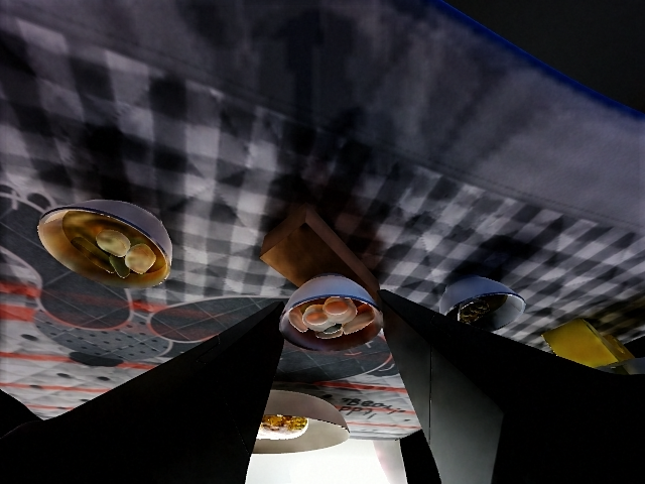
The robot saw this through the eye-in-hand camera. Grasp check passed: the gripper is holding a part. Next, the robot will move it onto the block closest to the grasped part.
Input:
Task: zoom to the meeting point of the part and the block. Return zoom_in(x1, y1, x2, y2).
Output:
zoom_in(210, 210, 410, 410)
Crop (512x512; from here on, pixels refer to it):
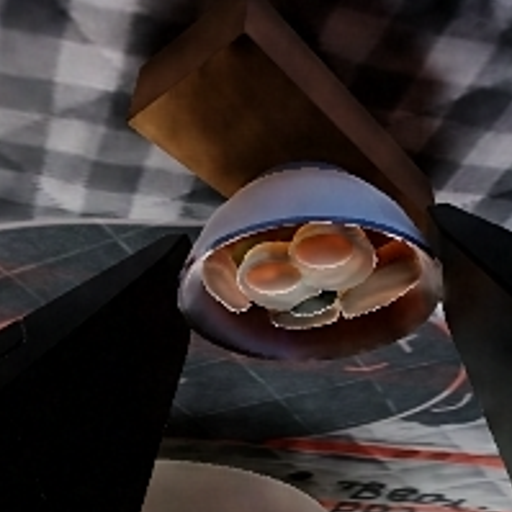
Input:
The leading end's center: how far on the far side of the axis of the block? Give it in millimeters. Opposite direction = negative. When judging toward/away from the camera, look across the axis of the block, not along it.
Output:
3
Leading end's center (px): [303, 200]
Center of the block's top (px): [302, 184]
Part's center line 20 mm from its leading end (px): [310, 300]
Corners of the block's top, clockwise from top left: [113, 117], [246, 32], [454, 239], [339, 285]
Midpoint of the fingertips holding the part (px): [318, 234]
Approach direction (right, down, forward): [-0.02, -0.66, 0.75]
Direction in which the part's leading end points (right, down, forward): [-0.03, -0.66, 0.75]
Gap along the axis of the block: 1 mm
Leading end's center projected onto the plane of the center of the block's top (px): [303, 195]
